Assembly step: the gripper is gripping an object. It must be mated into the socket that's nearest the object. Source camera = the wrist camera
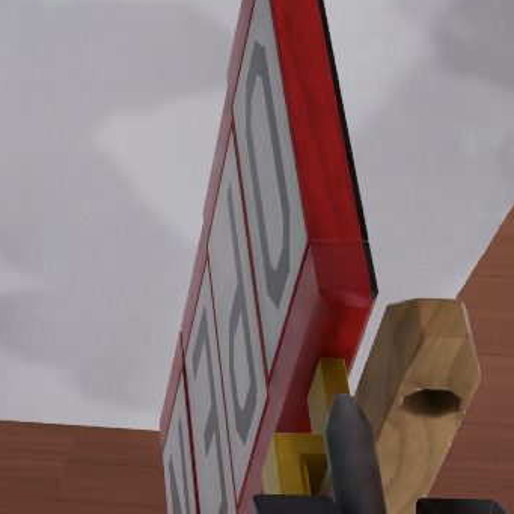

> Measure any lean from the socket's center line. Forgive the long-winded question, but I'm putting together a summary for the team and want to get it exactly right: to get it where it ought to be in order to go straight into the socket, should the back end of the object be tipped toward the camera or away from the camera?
Toward

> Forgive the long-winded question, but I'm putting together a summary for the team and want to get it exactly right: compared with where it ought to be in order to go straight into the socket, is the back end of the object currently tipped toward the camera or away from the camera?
Away

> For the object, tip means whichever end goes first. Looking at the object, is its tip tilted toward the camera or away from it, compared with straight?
toward

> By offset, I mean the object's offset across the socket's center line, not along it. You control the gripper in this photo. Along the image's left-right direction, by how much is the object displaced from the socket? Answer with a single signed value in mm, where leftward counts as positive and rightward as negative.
+9 mm

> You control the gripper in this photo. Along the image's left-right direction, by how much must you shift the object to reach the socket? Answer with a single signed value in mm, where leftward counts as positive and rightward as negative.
-9 mm

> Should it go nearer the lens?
No

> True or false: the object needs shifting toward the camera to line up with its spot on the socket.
False

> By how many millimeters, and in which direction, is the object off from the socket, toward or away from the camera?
7 mm toward the camera
